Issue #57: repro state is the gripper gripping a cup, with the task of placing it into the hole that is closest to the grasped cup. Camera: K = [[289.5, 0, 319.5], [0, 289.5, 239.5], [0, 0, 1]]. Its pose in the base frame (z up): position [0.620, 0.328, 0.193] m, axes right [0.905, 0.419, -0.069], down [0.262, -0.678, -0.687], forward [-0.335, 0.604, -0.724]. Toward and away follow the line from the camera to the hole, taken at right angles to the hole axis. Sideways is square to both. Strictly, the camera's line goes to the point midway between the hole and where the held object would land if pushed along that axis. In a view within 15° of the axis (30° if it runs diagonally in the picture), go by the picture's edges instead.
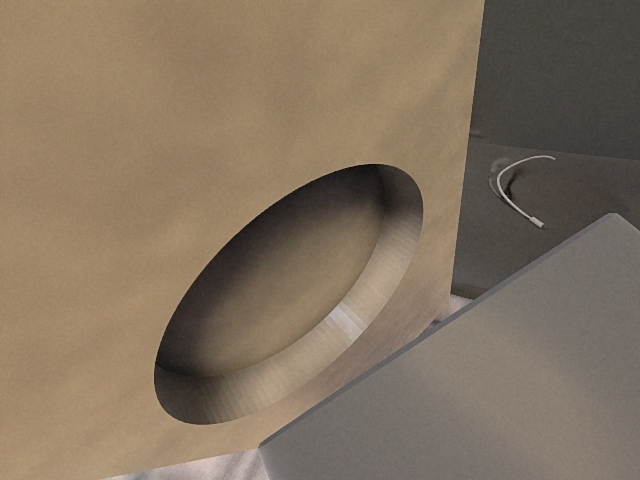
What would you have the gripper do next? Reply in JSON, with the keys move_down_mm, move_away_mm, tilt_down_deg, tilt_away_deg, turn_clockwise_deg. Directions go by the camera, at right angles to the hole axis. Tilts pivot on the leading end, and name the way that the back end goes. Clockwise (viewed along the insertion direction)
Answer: {"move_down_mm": 11.1, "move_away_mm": 0.0, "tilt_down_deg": -13, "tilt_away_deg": -9, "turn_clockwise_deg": 0}
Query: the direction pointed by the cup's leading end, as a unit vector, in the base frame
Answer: [-0.79, 0.57, 0.23]
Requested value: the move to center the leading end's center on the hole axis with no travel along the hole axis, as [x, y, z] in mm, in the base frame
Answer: [-4.6, -9.2, -4.2]
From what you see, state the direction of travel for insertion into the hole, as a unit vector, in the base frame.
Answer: [-0.89, 0.45, 0.00]
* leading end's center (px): (423, 336)
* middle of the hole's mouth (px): (322, 308)
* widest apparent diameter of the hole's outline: 338 px
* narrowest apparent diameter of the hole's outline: 159 px
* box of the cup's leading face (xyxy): [257, 210, 612, 445]
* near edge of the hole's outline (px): (228, 241)
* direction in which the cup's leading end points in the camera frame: [-0.49, -0.75, 0.44]
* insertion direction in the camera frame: [-0.62, -0.54, 0.57]
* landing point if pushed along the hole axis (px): (353, 275)
